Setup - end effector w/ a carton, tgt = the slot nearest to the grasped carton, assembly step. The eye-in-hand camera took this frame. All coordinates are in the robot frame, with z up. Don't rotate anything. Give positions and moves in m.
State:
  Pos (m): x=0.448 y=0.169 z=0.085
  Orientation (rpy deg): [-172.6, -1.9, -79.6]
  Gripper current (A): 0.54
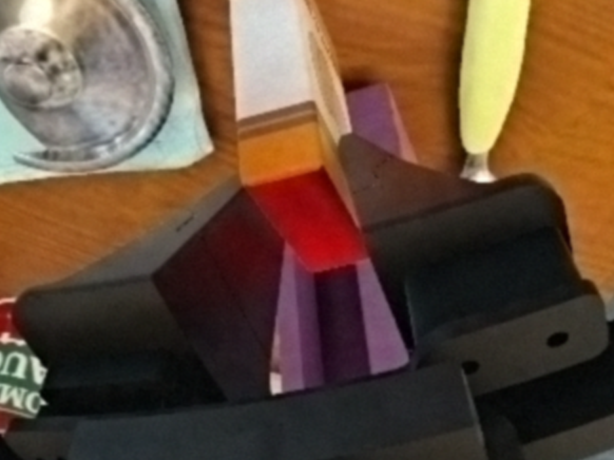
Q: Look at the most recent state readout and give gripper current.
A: 0.54 A
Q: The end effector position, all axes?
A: x=0.448 y=0.169 z=0.085
